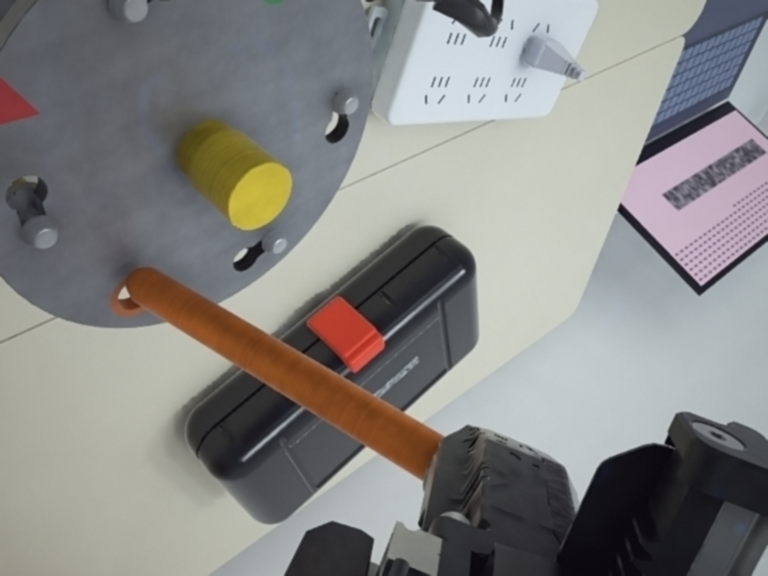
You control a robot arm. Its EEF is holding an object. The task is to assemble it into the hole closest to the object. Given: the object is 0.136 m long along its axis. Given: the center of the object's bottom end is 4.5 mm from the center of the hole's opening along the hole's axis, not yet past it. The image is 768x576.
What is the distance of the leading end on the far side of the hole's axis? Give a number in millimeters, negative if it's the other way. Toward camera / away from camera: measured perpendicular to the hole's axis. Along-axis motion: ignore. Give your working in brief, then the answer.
Leading end at (136, 280), hole at (136, 293)
Gap along the axis ≈ 4.5 mm
Pushed straight in, it lands at (129, 272)
Its miss has a component of 21.5 px nearer to the camera
Scale that way ≈ 2.18 px/mm
Offset = 21.5 / 2.18 = 9.9 mm
Answer: -9.9
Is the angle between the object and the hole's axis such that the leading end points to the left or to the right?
Left
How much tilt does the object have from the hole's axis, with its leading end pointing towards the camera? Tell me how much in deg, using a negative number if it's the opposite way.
-2
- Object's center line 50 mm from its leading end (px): (255, 351)
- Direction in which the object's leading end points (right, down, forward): [-0.80, -0.40, 0.44]
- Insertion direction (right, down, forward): [-0.67, -0.57, 0.48]
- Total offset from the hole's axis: 10.3 mm
